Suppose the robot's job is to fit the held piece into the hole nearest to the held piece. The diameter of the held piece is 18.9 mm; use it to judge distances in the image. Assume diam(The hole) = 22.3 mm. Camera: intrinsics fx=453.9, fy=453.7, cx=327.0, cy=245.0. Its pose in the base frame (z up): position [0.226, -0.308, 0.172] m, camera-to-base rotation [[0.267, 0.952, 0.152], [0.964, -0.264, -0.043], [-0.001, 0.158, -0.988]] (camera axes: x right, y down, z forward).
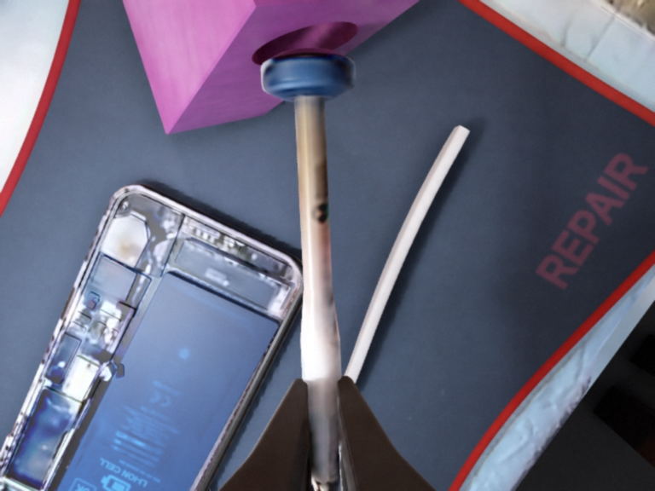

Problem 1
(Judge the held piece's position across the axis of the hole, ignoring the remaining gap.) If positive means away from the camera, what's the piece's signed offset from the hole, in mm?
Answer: -1.6 mm

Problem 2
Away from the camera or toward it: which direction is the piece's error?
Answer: Toward the camera.

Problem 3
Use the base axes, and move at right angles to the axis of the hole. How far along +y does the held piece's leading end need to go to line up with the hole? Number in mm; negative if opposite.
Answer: 0.0

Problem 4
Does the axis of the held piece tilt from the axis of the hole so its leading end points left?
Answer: No

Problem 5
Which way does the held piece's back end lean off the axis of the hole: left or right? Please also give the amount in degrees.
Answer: Left, 14°

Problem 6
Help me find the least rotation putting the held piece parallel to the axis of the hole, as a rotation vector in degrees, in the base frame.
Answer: [0, -1, 14]

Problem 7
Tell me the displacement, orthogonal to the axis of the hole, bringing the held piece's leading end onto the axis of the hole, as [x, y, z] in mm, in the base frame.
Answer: [0.0, 0.0, -1.6]
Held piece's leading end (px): x=307, y=55
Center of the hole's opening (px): x=305, y=45
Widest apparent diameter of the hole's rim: 111 px
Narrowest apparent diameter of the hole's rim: 31 px
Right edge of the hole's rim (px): x=358, y=29
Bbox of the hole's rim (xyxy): [251, 21, 358, 65]
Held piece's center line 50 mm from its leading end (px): x=316, y=296
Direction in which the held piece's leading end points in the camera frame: [-0.03, -0.98, -0.17]
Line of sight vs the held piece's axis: 77°
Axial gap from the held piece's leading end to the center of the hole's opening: 2.3 mm
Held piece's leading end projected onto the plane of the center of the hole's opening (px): x=304, y=43
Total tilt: 14°
